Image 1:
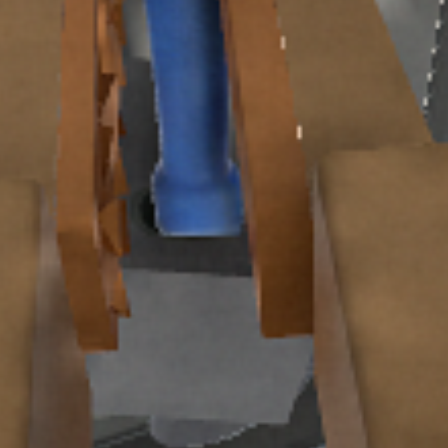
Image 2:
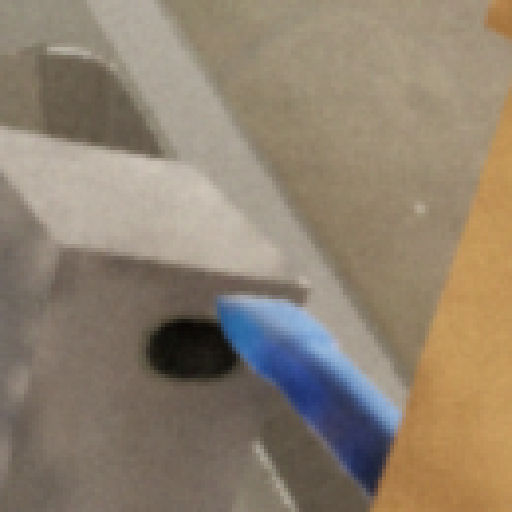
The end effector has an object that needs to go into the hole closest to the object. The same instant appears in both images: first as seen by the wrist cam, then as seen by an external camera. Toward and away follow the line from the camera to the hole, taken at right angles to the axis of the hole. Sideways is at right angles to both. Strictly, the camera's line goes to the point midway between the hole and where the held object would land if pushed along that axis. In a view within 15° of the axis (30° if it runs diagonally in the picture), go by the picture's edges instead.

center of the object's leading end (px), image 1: (202, 233)
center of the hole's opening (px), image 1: (184, 210)
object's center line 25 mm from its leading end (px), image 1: (179, 33)
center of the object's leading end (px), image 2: (246, 302)
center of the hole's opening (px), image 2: (194, 350)
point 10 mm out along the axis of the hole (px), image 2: (238, 402)
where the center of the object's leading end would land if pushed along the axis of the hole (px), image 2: (213, 266)
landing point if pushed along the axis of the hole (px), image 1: (192, 276)
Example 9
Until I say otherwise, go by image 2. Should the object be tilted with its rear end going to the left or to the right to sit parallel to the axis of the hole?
left
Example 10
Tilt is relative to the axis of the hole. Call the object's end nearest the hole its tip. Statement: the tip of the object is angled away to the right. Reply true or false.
false
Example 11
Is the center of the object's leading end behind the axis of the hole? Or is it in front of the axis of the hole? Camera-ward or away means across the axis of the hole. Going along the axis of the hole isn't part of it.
in front
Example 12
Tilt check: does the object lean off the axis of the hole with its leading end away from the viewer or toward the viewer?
toward
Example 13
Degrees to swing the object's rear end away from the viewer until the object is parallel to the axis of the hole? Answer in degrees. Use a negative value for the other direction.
-13
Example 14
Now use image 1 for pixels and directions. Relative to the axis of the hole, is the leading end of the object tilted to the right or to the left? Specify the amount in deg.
right, 13°
